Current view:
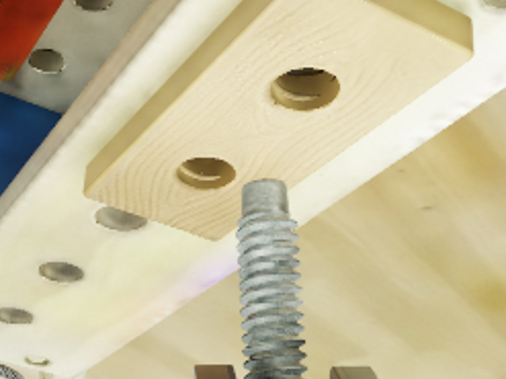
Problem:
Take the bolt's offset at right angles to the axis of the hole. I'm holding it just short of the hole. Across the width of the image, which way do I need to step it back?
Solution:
To the right.
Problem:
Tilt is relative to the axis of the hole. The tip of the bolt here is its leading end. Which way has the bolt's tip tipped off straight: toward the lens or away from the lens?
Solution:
Toward the lens, by 13°.
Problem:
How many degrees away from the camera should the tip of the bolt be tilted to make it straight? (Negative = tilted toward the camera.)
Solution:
13°
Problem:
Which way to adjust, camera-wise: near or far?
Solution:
Far.
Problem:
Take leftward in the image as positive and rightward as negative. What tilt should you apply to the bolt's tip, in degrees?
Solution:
-5°
